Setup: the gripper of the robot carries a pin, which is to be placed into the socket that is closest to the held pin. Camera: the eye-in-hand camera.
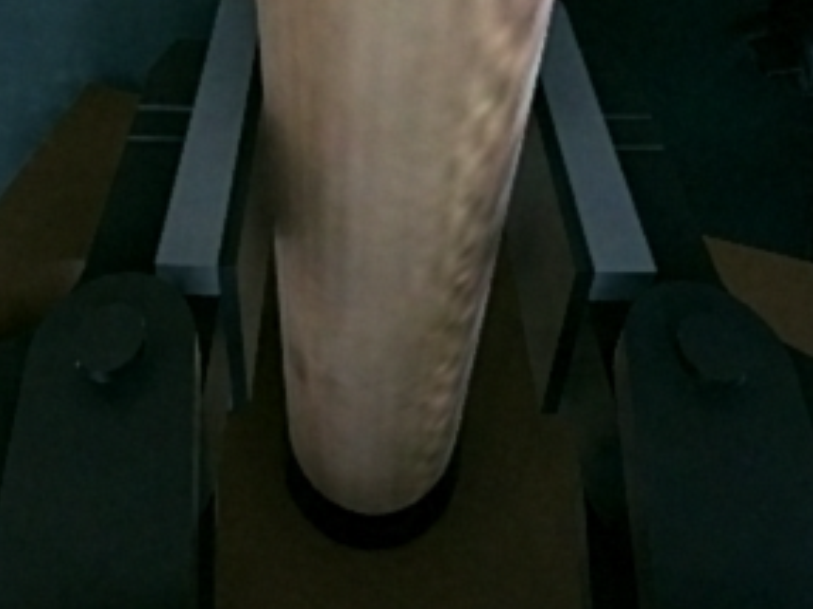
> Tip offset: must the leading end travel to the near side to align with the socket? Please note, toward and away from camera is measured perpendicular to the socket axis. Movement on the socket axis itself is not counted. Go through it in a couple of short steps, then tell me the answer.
Leading end at (372, 415), socket at (370, 439)
Gap along the axis ≈ 1.5 mm
Pushed straight in, it lands at (371, 420)
Its miss has a component of 19.4 px to the far side
Scale that way ≈ 6.64 px/mm
Offset = 19.4 / 6.64 = 2.9 mm
Final answer: yes
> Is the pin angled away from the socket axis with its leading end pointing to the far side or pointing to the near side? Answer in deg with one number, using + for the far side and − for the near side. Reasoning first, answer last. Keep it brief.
Leading end at (372, 415)
50 mm back along its center line: (383, 253)
If it were straight, that would be at (388, 221)
The difference has a component of 31.3 px to the near side
At about 6.78 px/mm, that's 31.3 / 6.78 = 4.6 mm
Its rear end leans asin(4.6 / 50) = 5° that way, so its leading end points to the far side
Final answer: 5
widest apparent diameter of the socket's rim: 202 px
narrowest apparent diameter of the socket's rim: 181 px
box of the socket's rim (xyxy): [279, 348, 461, 550]
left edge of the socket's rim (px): (281, 427)
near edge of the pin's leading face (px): (363, 516)
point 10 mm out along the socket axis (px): (373, 407)
